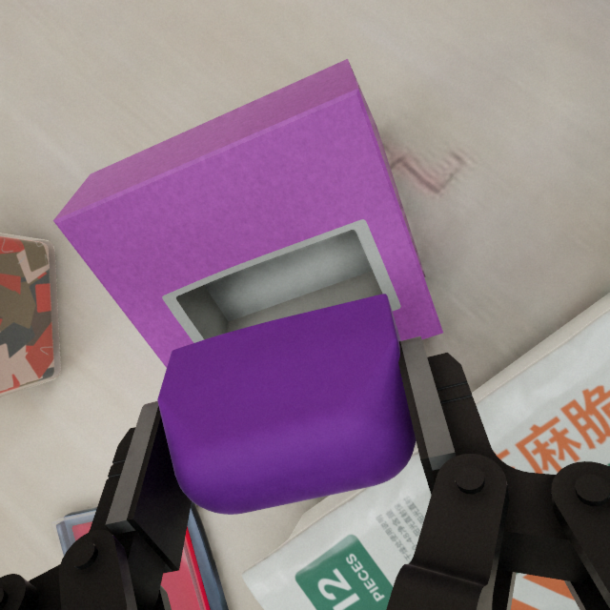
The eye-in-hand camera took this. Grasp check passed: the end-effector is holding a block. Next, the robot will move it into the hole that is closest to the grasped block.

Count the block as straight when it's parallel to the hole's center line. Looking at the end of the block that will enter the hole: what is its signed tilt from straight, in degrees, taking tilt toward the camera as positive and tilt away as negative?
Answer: 2°
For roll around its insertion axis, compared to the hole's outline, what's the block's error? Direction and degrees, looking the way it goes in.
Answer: Clockwise 5°
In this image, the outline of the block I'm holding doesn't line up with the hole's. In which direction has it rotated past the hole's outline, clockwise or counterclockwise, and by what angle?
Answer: Clockwise, 5°.
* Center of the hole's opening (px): (282, 301)
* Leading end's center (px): (292, 358)
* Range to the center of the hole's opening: 18.6 cm
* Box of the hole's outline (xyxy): [173, 227, 388, 363]
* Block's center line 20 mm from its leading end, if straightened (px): (291, 409)
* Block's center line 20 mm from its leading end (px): (292, 411)
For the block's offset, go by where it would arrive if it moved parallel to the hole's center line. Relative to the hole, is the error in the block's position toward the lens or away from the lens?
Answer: Toward the lens
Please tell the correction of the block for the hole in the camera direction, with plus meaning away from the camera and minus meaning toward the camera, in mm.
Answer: +4 mm
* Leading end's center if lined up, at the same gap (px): (279, 367)
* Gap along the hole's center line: 3.4 cm
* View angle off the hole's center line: 35 deg
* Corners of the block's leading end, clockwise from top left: (169, 345), (387, 289), (409, 370), (213, 416)
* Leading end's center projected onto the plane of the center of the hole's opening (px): (292, 292)
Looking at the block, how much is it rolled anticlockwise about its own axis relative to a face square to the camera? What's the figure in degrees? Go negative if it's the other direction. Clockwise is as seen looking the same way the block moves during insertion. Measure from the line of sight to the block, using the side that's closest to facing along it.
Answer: 18
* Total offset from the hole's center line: 0.5 cm
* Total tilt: 2 deg
